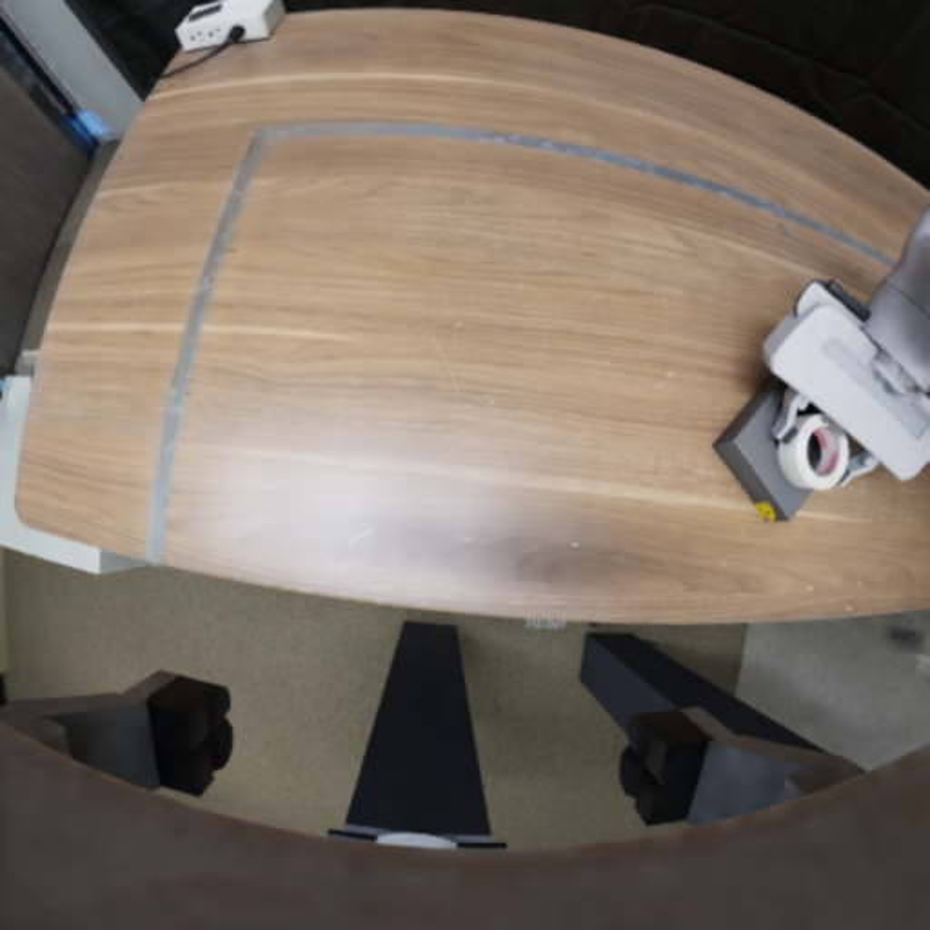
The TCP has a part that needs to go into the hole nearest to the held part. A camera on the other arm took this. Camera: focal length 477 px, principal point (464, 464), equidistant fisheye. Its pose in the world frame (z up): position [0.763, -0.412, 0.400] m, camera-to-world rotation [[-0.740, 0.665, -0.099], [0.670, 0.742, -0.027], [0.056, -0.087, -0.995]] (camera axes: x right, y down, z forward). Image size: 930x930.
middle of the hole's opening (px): (798, 432)
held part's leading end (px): (804, 452)
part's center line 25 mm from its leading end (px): (821, 452)
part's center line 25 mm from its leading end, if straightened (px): (822, 449)
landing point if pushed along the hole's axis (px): (801, 452)
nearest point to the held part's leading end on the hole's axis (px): (801, 431)
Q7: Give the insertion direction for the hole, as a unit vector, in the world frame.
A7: [0.00, 0.00, -1.00]
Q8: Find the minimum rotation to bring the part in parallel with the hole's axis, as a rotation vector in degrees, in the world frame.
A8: [1, -7, 0]
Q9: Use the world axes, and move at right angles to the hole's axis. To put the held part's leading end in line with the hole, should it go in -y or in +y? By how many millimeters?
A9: -y, 16 mm
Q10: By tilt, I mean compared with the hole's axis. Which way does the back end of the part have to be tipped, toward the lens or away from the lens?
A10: Away from the lens
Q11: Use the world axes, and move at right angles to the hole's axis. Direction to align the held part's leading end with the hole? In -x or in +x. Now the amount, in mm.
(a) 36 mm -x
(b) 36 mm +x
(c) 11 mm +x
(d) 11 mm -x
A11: d
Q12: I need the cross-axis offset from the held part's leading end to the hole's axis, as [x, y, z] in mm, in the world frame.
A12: [-11.2, -15.8, 0.0]
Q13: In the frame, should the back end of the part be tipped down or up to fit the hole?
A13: up
